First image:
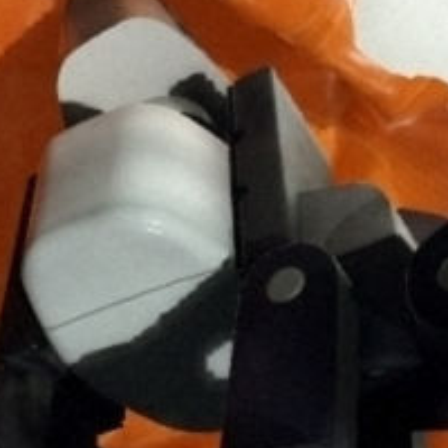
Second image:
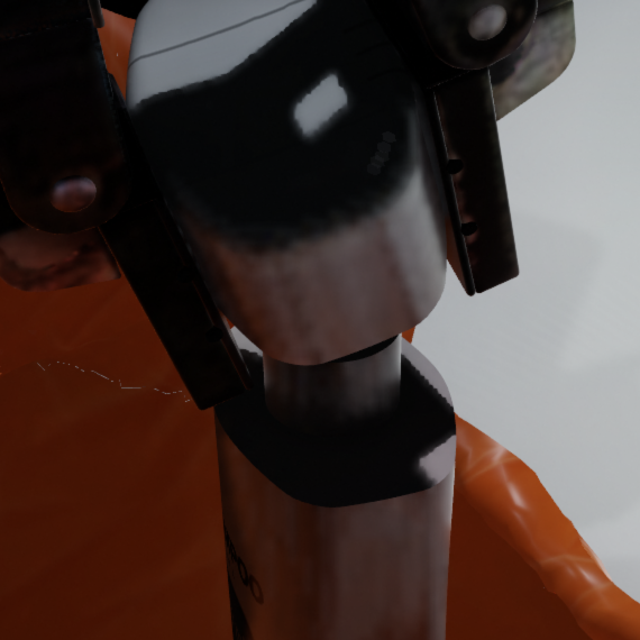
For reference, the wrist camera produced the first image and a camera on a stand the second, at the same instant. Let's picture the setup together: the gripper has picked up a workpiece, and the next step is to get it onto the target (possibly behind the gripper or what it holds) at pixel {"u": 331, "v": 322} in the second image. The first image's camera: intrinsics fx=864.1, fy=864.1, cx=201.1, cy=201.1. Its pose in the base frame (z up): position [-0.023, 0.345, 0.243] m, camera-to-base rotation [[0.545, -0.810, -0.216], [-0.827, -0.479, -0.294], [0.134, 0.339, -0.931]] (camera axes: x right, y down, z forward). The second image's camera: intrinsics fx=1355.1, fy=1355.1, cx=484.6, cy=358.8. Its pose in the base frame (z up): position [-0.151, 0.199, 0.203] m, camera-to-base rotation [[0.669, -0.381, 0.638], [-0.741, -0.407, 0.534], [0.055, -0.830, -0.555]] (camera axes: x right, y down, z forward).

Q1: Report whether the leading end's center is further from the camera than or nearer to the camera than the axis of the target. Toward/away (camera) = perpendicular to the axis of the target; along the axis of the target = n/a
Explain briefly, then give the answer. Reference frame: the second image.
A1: The second image: leading end at (308, 209), target at (331, 322)
The first image: leading end at (174, 226), target at (173, 164)
Let g be the gap along the axis, d the offset away from the second image's camera, and s the offset to the right in the second image
s ≈ -2.7 mm
In the second image it looks 13.6 mm out along the axis: 0.84 g + 0.53 d = 13.6
In the first image it looks 8.6 mm out along the axis: 0.32 g - 0.95 d + 0.05 s = 8.6
Solving: g = 18.1 mm, d = -3.1 mm
Final answer: nearer
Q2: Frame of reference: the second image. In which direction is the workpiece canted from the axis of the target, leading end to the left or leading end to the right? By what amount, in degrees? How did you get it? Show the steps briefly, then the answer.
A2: Leading end at (308, 209)
20 mm back along its center line: (265, 88)
If it were straight, that would be at (305, 49)
The difference has a component of 39.4 px to the left
At about 9.2 px/mm, that's 39.4 / 9.2 = 4.3 mm
Its tail end leans asin(4.3 / 20) = 12° that way, so its leading end points to the right
Final answer: right, 12°
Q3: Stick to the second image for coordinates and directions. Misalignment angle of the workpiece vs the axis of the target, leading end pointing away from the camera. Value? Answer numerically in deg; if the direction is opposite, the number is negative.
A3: 21
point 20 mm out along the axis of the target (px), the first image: (187, 206)
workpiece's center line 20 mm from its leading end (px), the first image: (171, 336)
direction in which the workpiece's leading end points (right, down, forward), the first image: [-0.01, -0.68, 0.73]
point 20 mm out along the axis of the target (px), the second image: (330, 183)
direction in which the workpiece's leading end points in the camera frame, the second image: [0.12, 0.56, 0.82]
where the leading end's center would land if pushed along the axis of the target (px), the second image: (311, 336)
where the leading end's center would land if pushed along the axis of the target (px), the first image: (163, 186)
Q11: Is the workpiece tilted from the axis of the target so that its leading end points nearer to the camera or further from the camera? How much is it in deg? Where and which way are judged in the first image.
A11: nearer, 21°
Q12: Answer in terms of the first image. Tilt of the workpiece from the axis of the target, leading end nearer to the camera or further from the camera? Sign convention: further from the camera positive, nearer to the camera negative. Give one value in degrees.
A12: -21
